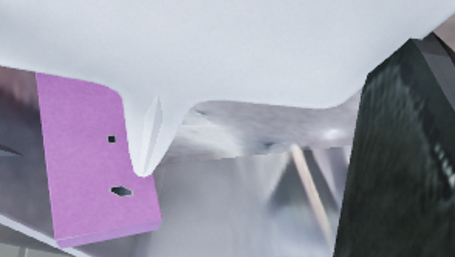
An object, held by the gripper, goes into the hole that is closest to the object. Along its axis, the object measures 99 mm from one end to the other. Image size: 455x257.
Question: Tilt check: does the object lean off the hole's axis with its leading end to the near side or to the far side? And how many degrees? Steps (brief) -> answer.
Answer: Leading end at [142, 175]
50 mm back along its center line: [154, 116]
If it were straight, that would be at [157, 100]
The difference has a component of 15.6 px to the near side
At about 4.26 px/mm, that's 15.6 / 4.26 = 3.7 mm
Its rear end leans asin(3.7 / 50) = 4° that way, so its leading end points to the far side
So: Far side, 4 deg
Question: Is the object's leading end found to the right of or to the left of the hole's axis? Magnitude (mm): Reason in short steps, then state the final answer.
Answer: Leading end at [142, 175], hole at [121, 191]
Gap along the axis ≈ 23.3 mm
Pushed straight in, it lands at [137, 194]
Its miss has a component of 16.9 px right
Scale that way ≈ 2.73 px/mm
Offset = 16.9 / 2.73 = 6.2 mm
So: Right, 6.2 mm
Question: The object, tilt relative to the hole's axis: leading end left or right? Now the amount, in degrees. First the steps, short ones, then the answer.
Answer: Leading end at [142, 175]
50 mm back along its center line: [154, 116]
If it were straight, that would be at [157, 100]
The difference has a component of 1.8 px left
At about 4.8 px/mm, that's 1.8 / 4.8 = 0.4 mm
Its rear end leans asin(0.4 / 50) = 0° that way
So: 0 deg
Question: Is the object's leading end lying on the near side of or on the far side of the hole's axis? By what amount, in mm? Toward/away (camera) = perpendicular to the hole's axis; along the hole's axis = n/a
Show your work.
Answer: Leading end at [142, 175], hole at [121, 191]
Gap along the axis ≈ 23.3 mm
Pushed straight in, it lands at [137, 194]
Its miss has a component of 1.4 px to the near side
Scale that way ≈ 2.64 px/mm
Offset = 1.4 / 2.64 = 0.5 mm
So: Near side, 0.5 mm
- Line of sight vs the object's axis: 14 deg
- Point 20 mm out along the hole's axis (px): [122, 174]
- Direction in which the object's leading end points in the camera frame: [-0.13, 0.33, 0.94]
